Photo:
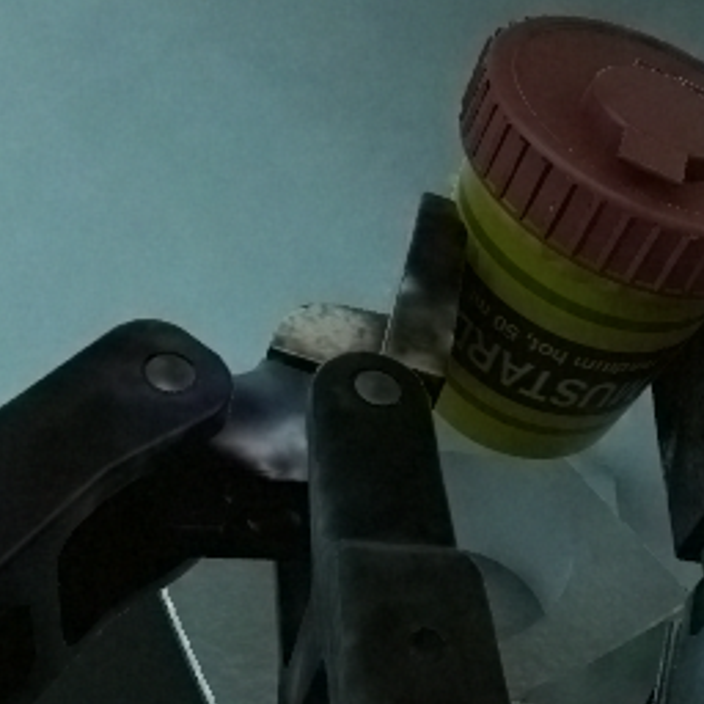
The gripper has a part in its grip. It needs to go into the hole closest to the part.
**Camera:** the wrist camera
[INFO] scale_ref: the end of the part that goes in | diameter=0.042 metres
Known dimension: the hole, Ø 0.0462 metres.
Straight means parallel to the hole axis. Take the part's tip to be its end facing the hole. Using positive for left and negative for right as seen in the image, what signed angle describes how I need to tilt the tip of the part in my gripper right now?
-15°
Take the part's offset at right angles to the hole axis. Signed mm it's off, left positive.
-7.9 mm
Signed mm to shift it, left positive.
7.9 mm
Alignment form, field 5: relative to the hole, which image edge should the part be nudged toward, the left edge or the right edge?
Left edge
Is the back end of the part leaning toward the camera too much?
Yes
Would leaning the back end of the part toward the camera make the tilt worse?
Yes
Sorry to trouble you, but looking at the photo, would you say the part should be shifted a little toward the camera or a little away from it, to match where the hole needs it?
toward
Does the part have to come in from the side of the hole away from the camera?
Yes
